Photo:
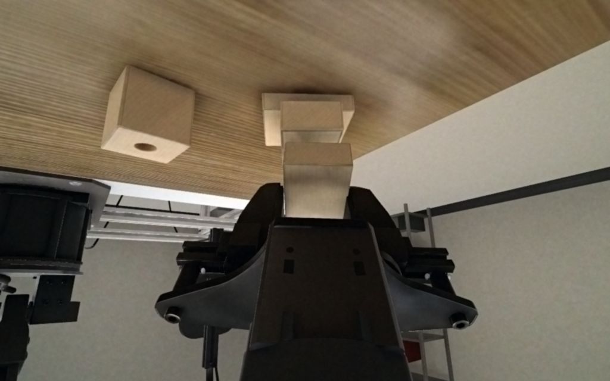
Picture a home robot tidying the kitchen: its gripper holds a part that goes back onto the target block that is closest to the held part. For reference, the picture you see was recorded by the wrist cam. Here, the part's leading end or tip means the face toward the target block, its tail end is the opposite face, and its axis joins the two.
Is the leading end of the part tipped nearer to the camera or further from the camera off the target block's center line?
further
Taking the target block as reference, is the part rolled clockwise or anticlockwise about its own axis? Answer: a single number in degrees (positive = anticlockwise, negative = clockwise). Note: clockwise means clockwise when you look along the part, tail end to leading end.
1
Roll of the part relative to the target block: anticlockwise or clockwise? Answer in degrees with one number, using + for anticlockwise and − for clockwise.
1
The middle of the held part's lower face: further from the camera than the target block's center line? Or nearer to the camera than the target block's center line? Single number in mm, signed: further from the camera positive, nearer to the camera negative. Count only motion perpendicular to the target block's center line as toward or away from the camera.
-5.3
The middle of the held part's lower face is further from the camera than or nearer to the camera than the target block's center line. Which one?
nearer
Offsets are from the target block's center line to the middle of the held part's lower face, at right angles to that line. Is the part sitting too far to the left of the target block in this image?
No
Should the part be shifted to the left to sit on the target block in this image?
Yes
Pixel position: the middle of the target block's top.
(308, 156)
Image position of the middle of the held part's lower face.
(314, 188)
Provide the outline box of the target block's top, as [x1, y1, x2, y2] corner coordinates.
[279, 130, 344, 175]
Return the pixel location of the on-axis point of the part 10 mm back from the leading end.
(315, 203)
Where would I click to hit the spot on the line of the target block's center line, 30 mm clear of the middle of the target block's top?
(310, 210)
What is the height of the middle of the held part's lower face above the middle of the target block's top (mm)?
20.0
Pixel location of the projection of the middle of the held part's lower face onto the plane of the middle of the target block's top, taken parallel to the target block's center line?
(313, 152)
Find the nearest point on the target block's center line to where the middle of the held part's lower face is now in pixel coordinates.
(309, 191)
